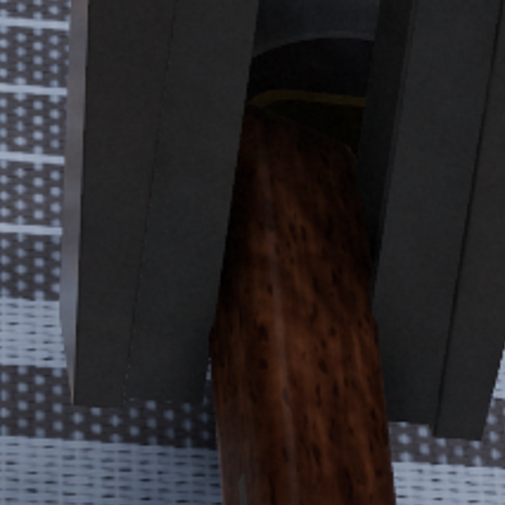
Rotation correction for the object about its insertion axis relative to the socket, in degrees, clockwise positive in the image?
-21
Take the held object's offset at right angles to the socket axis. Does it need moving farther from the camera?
Yes.
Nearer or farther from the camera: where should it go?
farther
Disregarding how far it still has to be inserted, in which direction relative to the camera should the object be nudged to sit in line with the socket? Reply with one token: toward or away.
away
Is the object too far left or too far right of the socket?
left
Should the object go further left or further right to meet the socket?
right
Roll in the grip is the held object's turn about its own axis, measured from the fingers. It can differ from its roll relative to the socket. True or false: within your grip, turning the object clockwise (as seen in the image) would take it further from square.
True
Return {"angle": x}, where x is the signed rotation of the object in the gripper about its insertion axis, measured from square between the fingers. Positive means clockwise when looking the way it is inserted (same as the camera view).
{"angle": 22}
